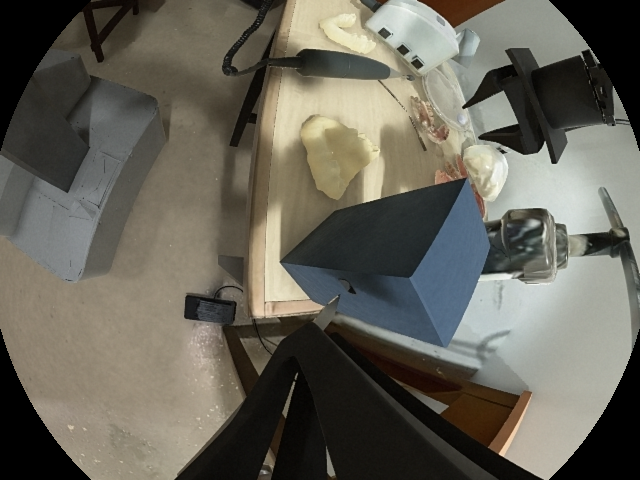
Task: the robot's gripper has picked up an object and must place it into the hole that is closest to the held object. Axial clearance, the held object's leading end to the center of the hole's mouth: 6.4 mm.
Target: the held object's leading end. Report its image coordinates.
(340,294)
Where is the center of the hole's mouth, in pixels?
(347,287)
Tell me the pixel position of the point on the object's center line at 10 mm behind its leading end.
(324,315)
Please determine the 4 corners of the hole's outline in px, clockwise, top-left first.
(338,279), (347,280), (357,294), (348,292)
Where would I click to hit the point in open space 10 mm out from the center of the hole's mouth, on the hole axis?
(332,305)
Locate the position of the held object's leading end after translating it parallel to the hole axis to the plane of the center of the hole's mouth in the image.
(350,282)
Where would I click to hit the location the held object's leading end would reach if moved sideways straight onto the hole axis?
(337,298)
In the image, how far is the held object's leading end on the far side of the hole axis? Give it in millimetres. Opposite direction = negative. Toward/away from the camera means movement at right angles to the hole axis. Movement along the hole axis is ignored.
-5.8
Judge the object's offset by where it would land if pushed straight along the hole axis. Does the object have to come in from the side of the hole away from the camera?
No
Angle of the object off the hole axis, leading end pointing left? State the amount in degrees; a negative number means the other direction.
6
